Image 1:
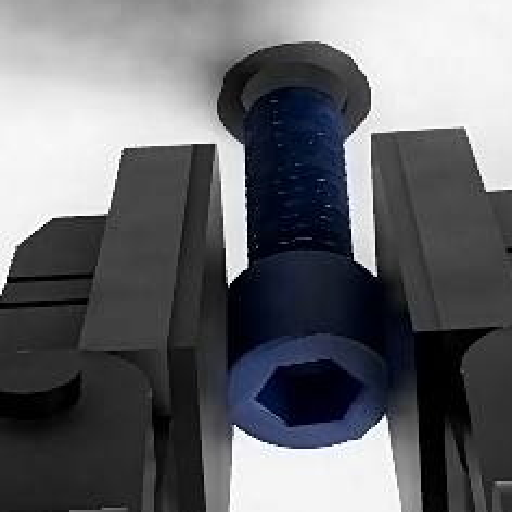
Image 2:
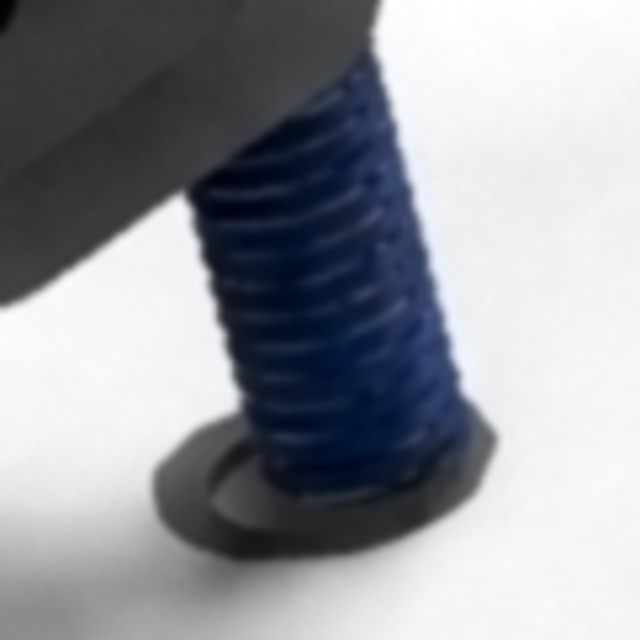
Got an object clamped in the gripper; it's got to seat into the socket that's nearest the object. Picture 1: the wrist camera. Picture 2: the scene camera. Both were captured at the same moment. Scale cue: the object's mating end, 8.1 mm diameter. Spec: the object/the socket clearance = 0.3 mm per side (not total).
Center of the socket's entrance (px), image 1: (294, 100)
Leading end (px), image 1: (292, 119)
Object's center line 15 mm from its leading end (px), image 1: (300, 254)
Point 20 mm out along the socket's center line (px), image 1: (303, 291)
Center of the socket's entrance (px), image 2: (324, 468)
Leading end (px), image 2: (365, 453)
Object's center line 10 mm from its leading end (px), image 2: (305, 221)
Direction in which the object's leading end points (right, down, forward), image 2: [0.26, 0.85, 0.46]
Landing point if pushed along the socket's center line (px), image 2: (368, 463)
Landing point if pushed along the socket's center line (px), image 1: (292, 115)
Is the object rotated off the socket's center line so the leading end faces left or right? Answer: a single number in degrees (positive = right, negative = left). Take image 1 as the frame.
-1
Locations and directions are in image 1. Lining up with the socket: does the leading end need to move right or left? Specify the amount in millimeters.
0 mm
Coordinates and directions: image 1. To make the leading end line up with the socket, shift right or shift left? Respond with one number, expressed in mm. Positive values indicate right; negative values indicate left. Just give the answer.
0
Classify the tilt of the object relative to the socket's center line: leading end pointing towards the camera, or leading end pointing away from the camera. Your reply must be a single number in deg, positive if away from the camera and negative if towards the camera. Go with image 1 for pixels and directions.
2
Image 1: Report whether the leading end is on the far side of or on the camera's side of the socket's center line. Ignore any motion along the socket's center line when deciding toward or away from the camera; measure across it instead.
Far side
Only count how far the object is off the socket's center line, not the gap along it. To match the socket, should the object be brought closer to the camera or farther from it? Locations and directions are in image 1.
Closer
